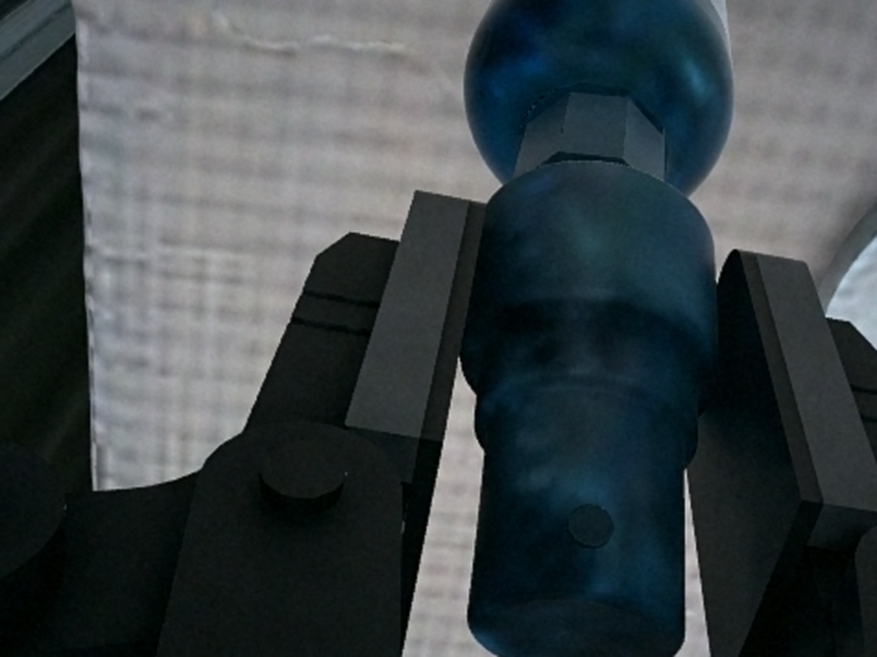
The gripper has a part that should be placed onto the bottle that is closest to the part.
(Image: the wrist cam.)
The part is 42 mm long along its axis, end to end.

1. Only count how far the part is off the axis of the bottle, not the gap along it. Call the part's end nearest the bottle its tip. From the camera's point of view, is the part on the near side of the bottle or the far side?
The near side.
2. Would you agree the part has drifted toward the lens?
Yes
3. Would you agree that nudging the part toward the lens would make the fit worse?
Yes
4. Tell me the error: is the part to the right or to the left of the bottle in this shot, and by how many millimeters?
To the right, 2 millimeters
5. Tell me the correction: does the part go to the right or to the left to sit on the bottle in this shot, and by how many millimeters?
To the left, 2 millimeters
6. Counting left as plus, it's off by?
-2 mm
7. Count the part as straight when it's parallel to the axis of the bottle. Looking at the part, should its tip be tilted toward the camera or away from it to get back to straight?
away
